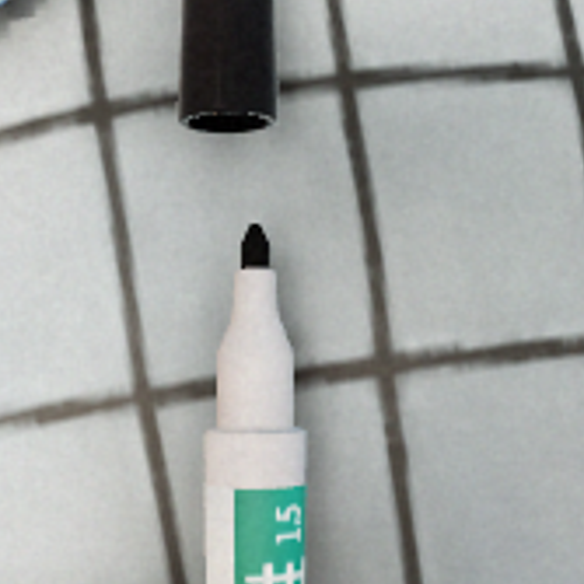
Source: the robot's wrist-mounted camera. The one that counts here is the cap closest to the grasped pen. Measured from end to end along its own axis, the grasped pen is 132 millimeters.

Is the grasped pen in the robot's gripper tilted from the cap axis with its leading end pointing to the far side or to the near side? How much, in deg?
1.0° to the far side
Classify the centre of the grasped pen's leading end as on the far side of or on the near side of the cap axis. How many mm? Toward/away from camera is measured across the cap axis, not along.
Unclear from this view: probably between 5.0 mm to the near side and 5.0 mm to the far side. I'd look again from closer, or from another side.
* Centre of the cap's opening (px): (227, 123)
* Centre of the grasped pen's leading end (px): (255, 224)
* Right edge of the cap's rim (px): (268, 122)
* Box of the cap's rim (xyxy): [188, 113, 267, 131]
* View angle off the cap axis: 75.7°
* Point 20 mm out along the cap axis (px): (228, 250)
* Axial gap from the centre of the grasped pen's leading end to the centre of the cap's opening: 16.1 mm
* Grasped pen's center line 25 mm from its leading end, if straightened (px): (256, 387)
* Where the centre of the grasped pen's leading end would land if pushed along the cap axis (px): (254, 123)
